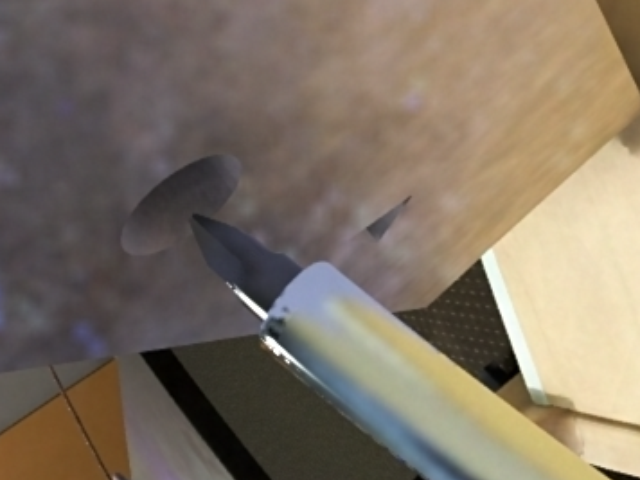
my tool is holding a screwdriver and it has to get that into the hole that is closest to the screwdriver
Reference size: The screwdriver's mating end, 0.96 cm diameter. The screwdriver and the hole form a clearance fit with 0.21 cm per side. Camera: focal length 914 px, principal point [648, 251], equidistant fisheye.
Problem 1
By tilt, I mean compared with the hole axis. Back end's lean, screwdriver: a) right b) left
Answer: a
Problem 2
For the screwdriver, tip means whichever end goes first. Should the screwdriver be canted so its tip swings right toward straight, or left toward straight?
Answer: Right
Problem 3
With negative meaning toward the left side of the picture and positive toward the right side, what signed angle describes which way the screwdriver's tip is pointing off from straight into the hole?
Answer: -12°
